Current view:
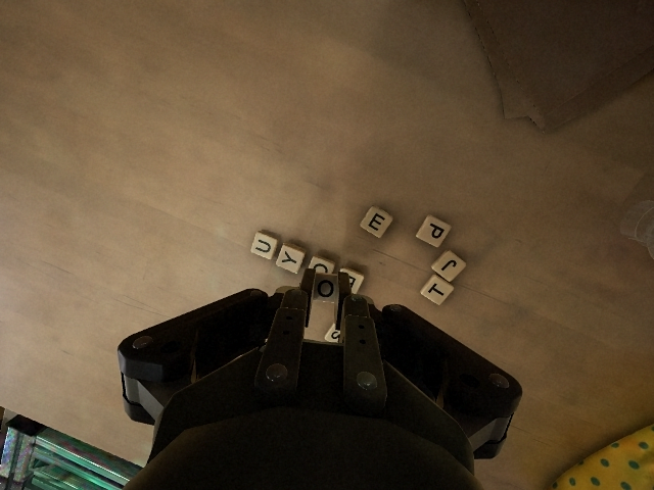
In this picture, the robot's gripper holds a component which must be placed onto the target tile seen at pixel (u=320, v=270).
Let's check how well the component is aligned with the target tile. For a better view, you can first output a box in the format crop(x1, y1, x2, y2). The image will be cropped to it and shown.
crop(260, 210, 370, 320)
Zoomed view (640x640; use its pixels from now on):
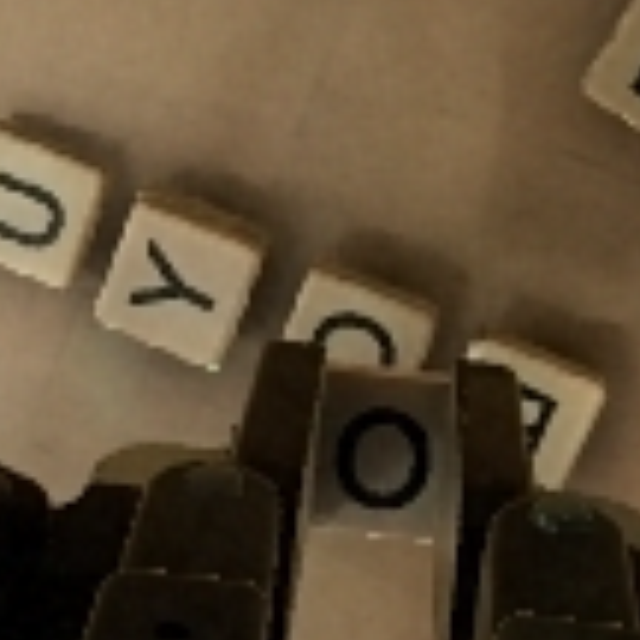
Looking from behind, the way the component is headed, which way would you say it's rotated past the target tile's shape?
Counterclockwise.
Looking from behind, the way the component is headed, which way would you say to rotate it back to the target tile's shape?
Clockwise.
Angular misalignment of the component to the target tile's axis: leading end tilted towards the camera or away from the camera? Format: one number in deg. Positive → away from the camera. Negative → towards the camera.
9
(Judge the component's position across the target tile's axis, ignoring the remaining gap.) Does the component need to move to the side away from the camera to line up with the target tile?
Yes
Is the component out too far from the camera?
No
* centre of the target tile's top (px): [350, 353]
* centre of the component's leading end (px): [383, 447]
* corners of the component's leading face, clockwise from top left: [310, 358], [472, 376], [455, 535], [294, 517]
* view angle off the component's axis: 15°
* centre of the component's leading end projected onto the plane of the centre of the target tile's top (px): [408, 353]
